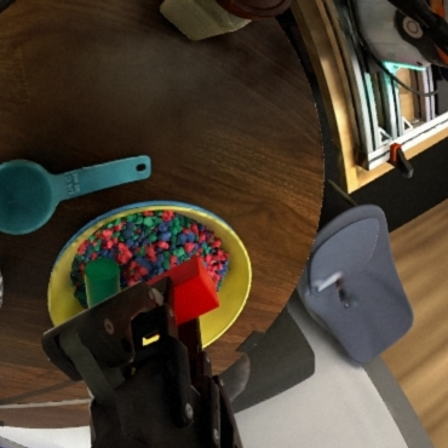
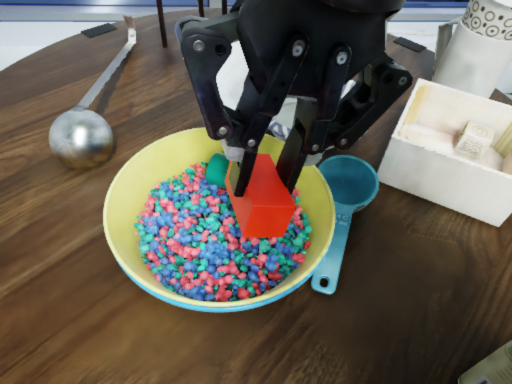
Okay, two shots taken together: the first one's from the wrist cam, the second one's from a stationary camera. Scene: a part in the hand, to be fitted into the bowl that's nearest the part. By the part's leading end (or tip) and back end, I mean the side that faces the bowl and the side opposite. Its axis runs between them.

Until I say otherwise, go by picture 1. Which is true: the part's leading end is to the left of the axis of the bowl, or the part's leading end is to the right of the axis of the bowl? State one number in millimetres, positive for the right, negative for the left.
16.5
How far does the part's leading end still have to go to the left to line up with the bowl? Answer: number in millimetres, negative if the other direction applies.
16.5
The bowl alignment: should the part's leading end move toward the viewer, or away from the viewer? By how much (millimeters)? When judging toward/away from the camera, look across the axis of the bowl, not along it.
23.8 mm away
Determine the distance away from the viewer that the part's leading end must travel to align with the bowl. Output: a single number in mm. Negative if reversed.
23.8
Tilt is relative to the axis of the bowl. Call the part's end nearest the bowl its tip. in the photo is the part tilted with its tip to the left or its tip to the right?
right
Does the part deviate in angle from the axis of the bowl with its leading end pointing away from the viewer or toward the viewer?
Away
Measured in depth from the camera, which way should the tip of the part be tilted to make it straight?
Toward the camera
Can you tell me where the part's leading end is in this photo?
(171, 287)
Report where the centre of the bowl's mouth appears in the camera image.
(154, 303)
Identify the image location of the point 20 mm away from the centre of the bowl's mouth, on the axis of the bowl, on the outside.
(158, 320)
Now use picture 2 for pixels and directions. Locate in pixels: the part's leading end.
(251, 208)
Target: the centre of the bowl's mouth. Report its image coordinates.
(223, 199)
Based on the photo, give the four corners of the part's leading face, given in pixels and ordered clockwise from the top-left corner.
(223, 181), (259, 183), (283, 238), (242, 238)
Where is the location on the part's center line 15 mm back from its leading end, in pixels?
(257, 192)
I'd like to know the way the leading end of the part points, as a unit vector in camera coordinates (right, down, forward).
[-0.25, 0.77, 0.59]
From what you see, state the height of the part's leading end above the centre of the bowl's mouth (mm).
13.6
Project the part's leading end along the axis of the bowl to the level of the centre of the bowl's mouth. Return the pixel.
(251, 219)
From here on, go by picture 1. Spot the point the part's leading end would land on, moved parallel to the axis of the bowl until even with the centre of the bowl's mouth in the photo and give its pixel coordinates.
(167, 276)
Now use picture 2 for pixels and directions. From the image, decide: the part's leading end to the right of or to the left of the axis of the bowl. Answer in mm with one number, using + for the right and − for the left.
21.7
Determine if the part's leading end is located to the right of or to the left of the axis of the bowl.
Right
